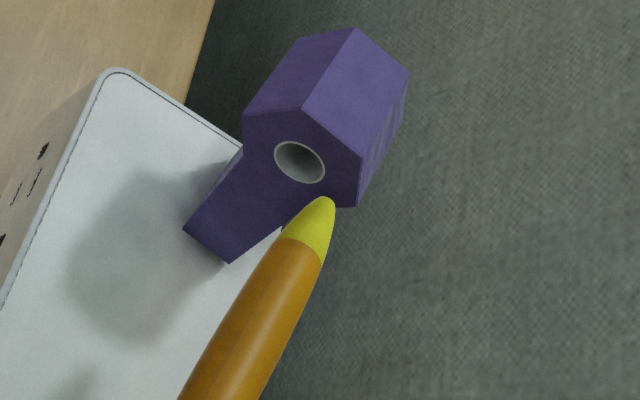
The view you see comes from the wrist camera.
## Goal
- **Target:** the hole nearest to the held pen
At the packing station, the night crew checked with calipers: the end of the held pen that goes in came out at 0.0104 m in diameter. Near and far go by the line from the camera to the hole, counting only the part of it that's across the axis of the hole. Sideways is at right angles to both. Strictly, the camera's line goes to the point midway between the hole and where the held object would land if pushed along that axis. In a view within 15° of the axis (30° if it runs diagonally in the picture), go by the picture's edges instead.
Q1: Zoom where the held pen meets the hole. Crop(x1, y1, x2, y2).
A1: crop(250, 120, 490, 360)
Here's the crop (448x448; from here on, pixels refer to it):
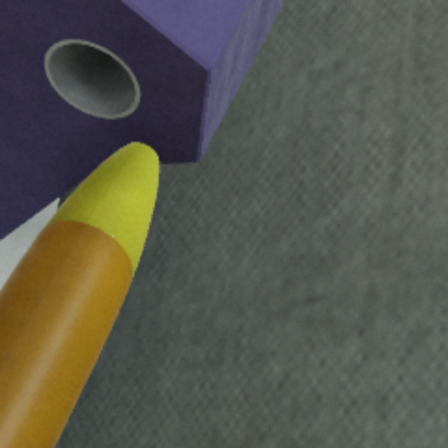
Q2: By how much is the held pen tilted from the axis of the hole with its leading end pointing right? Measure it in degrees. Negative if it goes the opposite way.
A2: -1
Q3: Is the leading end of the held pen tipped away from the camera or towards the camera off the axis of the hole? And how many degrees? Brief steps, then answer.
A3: If it were straight, the held pen would be seen about 53° from end-on
It's seen about 49° from end-on
Its back end leans 53 - 49 = 4° towards the camera, so its leading end points away from the camera
Final answer: 4° away
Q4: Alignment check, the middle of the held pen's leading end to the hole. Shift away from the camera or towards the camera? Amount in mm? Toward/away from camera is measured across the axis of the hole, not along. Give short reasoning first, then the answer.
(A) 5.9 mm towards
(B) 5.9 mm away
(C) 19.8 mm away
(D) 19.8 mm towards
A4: Leading end at (142, 155), hole at (91, 79)
Gap along the axis ≈ 10.3 mm
Pushed straight in, it lands at (176, 93)
Its miss has a component of 31.9 px towards the camera
Scale that way ≈ 5.41 px/mm
Offset = 31.9 / 5.41 = 5.9 mm
Final answer: B
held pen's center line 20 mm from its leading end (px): (71, 285)
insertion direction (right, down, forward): [0.40, -0.69, 0.60]
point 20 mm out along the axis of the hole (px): (16, 199)
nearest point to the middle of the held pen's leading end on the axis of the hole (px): (54, 139)
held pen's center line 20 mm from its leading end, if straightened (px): (65, 289)
